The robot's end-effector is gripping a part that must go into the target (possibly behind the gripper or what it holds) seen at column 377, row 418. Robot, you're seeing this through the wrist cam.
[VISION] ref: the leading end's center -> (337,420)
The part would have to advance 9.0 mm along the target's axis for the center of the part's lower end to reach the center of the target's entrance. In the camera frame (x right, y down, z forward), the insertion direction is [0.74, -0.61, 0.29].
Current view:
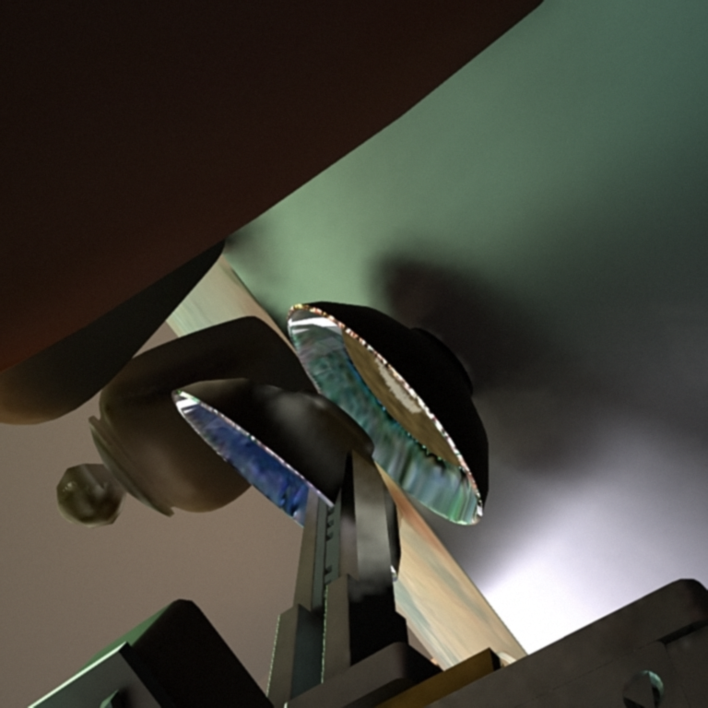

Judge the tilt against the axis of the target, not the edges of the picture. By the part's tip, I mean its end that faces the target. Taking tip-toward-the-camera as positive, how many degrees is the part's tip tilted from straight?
-2 degrees

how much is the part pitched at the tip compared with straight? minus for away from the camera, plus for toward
-2°

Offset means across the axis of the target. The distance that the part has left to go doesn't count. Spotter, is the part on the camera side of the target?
No

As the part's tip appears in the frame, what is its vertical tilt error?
Tip tilted up
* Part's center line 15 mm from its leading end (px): (306,457)
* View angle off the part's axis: 76 deg
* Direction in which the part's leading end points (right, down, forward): [0.61, -0.72, 0.32]
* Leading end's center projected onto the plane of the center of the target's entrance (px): (358,402)
